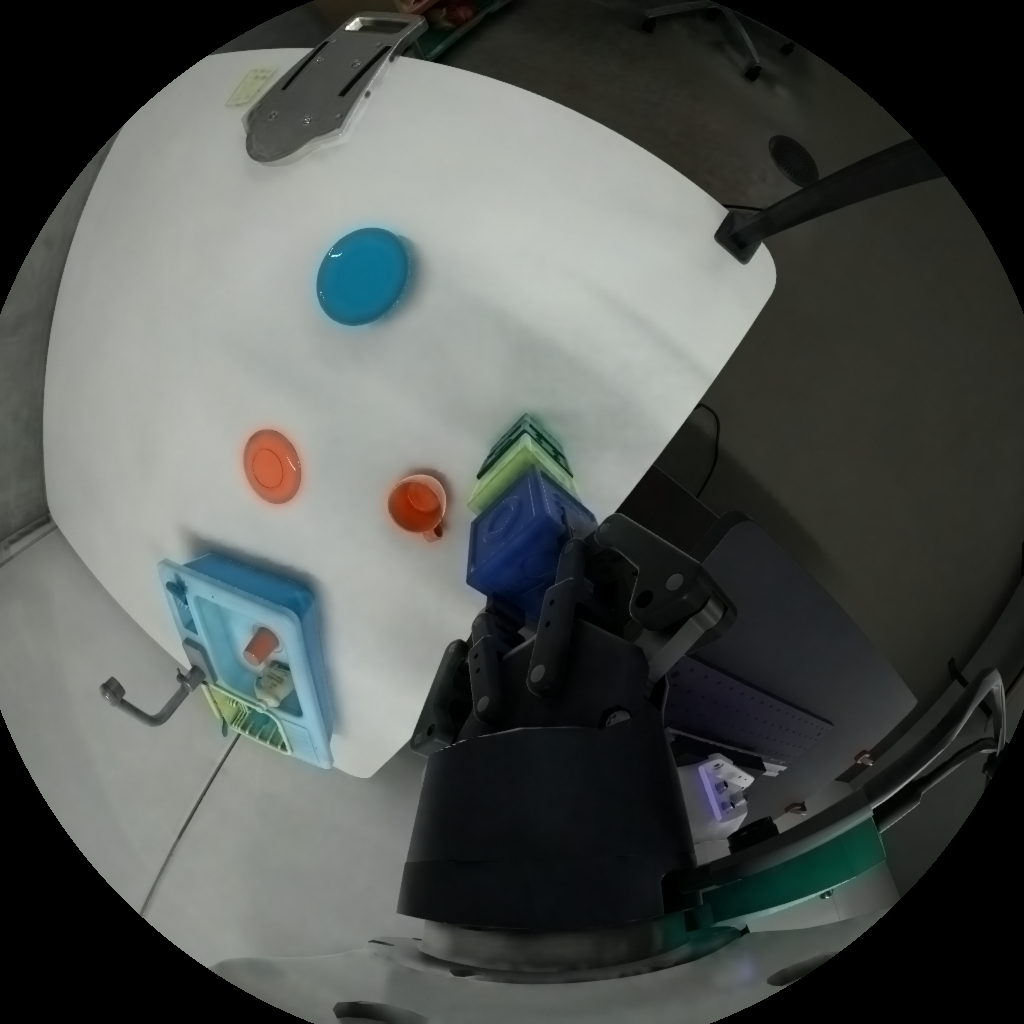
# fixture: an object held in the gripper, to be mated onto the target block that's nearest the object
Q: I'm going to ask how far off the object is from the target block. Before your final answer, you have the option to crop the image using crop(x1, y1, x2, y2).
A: crop(440, 410, 670, 640)
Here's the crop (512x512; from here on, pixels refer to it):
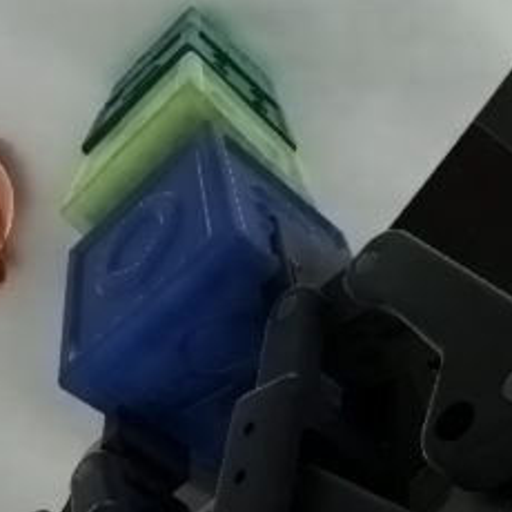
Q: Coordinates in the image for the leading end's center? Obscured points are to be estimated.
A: [207, 241]
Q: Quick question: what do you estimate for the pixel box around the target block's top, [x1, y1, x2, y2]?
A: [57, 83, 320, 329]
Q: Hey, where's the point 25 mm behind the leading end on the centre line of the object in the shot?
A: [216, 297]
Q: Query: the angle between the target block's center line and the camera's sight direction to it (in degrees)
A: 21
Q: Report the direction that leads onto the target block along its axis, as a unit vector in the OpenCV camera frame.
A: [0.05, -0.38, 0.92]
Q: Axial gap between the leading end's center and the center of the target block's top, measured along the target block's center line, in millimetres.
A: 16.9 mm
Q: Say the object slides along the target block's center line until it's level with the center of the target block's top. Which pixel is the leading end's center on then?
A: [207, 218]
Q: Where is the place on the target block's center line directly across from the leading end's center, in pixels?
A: [186, 236]
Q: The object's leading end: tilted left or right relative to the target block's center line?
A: Left
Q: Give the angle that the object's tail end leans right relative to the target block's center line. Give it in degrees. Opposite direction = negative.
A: 6
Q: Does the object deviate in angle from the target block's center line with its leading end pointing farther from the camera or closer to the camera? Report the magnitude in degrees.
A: 10° closer
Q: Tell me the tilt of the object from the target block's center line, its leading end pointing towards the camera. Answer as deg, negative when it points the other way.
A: 10
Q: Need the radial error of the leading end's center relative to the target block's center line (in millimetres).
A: 5.8
